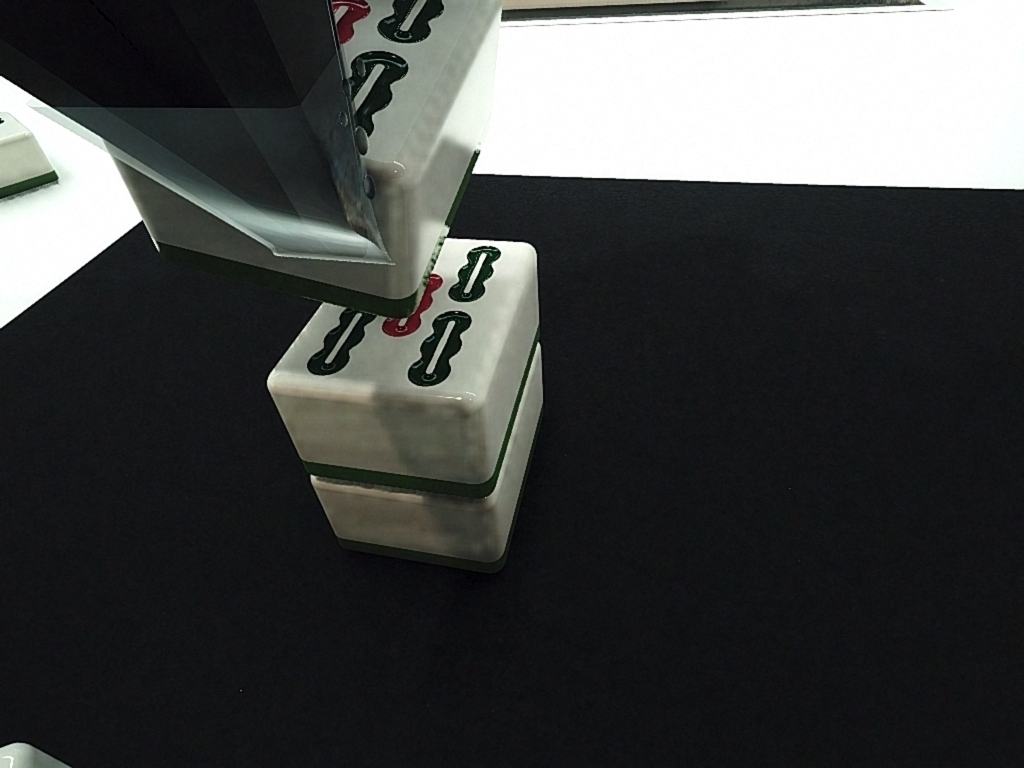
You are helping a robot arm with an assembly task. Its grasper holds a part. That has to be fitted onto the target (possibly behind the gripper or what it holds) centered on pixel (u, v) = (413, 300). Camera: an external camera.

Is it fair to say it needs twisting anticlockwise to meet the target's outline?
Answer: No
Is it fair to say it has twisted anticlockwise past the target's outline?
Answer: Yes
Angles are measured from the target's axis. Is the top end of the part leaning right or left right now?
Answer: Right
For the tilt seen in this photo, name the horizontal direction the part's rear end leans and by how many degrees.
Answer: Right, 6°
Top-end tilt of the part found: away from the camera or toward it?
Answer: The top end is tilted 16° toward the camera.
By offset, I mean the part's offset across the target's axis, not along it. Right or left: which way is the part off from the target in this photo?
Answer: It's off to the left.
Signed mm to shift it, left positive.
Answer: -5.9 mm
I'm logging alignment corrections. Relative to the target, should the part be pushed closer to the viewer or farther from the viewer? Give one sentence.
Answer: It should be pushed closer to the viewer.
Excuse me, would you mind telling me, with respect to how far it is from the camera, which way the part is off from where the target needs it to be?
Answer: Too far from the camera
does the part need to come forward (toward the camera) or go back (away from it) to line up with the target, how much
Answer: forward, 2.9 mm
